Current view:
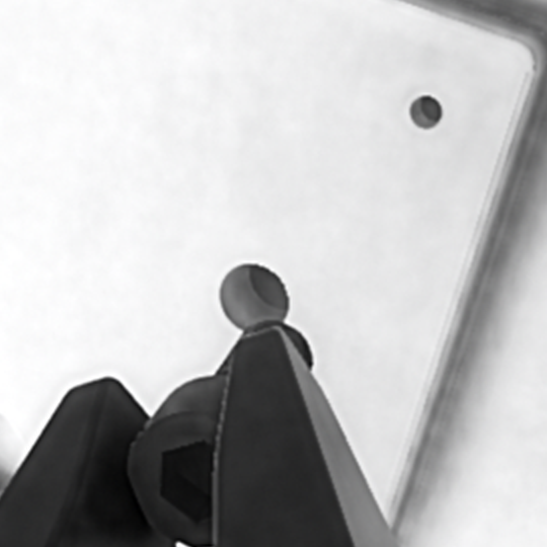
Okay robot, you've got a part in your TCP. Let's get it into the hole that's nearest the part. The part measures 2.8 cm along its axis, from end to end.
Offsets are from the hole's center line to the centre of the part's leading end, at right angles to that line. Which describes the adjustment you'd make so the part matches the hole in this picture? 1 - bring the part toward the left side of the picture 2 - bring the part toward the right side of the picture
1
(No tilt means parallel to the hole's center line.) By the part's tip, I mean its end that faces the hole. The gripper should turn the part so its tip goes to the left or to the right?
So the tip goes to the right.
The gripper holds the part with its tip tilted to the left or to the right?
The tip is tilted to the left.
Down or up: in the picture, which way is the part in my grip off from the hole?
up
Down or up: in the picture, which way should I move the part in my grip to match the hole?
down
